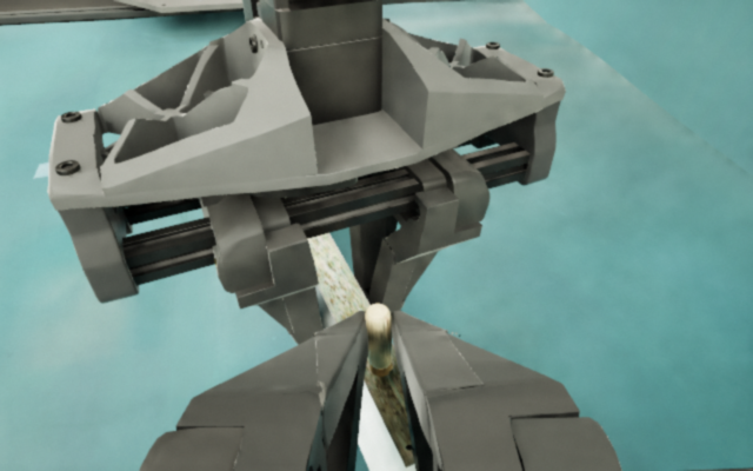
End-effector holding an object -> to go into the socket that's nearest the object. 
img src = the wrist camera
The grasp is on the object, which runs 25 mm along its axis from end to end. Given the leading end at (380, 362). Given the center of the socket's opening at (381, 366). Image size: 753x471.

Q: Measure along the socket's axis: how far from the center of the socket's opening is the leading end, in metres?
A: 0.006 m
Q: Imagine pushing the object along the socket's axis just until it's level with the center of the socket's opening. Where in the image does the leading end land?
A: (380, 372)
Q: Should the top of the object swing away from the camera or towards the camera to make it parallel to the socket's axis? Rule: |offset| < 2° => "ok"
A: towards
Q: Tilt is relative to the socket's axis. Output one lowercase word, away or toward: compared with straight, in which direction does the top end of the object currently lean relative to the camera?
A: away
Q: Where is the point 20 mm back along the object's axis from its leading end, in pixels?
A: (378, 320)
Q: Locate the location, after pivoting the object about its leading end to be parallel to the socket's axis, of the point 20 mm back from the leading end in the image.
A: (382, 324)
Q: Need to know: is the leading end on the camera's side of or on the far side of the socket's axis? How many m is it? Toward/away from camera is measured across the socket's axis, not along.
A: camera's side, 0.002 m
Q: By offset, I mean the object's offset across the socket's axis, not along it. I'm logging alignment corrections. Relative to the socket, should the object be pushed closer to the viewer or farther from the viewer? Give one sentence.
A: It should be pushed farther from the viewer.
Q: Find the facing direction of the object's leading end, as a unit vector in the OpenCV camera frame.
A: [0.05, 0.80, 0.60]
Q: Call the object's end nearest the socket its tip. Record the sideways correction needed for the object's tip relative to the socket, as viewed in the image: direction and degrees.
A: Left, 4°
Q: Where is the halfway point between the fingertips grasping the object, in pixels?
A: (379, 315)
